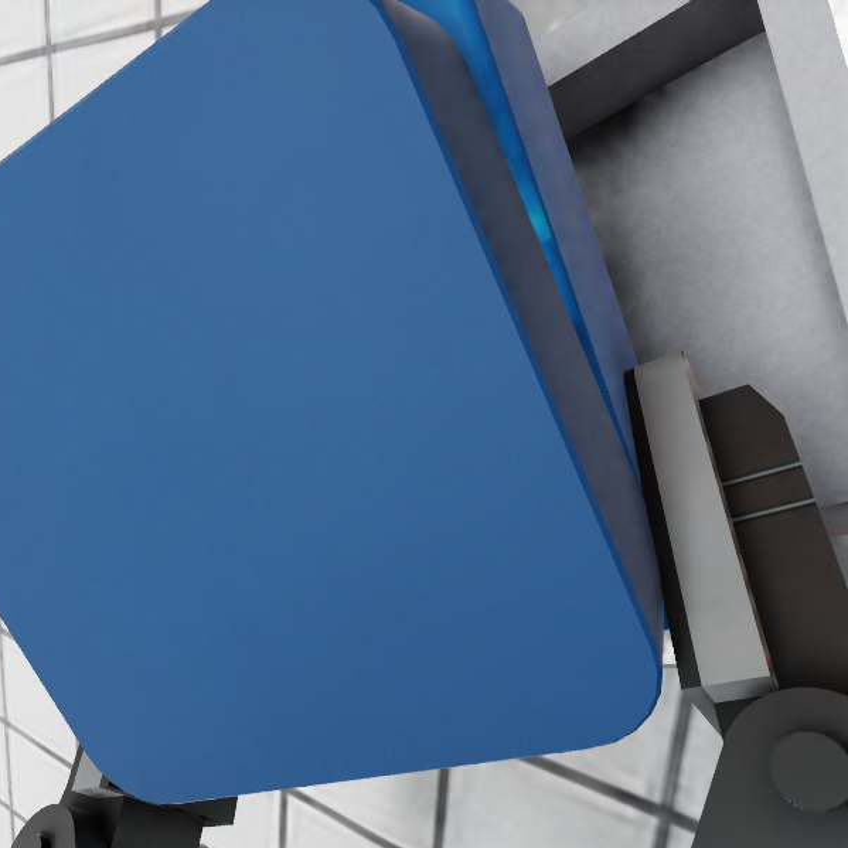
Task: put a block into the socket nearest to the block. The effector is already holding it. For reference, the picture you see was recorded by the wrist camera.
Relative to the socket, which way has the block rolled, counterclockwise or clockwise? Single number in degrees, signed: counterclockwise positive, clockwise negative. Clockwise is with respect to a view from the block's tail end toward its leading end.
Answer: -1
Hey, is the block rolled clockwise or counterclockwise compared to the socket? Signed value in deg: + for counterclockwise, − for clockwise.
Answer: -1
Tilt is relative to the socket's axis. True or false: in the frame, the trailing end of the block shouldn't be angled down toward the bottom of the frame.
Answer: True
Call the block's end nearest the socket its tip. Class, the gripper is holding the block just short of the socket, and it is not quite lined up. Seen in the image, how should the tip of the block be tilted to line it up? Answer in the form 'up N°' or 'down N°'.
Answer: down 13°
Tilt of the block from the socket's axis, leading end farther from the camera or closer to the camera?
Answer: Farther
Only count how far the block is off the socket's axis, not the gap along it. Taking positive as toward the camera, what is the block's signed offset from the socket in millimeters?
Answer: -20.3 mm
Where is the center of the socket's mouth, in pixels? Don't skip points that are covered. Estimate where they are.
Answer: [561, 346]
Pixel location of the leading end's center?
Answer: [386, 361]
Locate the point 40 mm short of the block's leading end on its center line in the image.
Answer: [249, 464]
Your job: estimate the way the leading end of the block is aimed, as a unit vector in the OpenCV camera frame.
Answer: [0.33, -0.36, 0.88]
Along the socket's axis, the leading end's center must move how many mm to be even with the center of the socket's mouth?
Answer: 15.5 mm
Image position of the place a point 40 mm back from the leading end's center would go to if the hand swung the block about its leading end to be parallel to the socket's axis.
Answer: [158, 380]
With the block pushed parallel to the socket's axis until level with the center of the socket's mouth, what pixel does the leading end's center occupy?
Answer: [442, 357]
